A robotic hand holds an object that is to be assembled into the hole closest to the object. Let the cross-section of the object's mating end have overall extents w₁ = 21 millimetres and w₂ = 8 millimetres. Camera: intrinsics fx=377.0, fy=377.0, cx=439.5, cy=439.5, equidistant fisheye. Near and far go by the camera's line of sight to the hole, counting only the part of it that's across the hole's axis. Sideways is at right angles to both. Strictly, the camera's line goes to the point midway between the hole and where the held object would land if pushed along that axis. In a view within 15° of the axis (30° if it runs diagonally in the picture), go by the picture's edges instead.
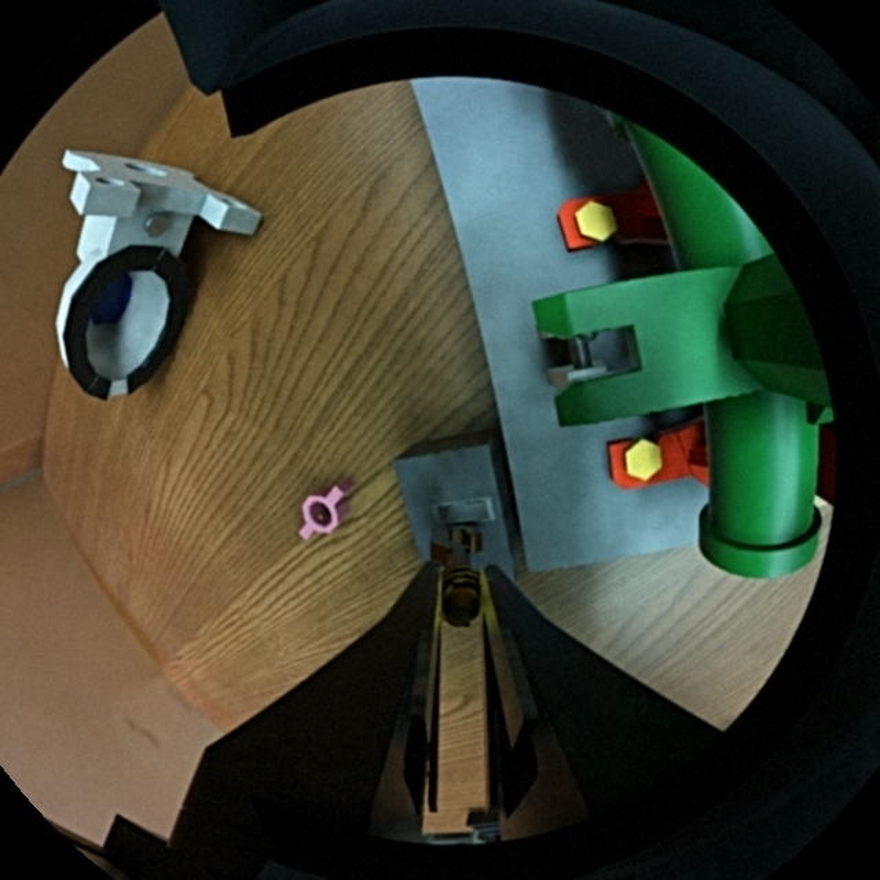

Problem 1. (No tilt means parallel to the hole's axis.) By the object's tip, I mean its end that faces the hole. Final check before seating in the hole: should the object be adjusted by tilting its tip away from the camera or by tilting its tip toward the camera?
It should be adjusted by tilting its tip 16° toward the camera.

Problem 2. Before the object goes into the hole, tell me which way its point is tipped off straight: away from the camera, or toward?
Away

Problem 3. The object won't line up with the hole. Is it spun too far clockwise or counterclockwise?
It's spun 11° too far clockwise.

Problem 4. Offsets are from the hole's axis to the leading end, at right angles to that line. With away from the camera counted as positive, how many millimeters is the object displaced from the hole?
9.8 mm

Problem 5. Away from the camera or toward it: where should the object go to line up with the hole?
Toward it

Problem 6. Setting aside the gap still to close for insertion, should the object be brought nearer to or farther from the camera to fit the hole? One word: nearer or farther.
nearer

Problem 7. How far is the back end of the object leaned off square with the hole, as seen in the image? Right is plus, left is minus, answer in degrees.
7°
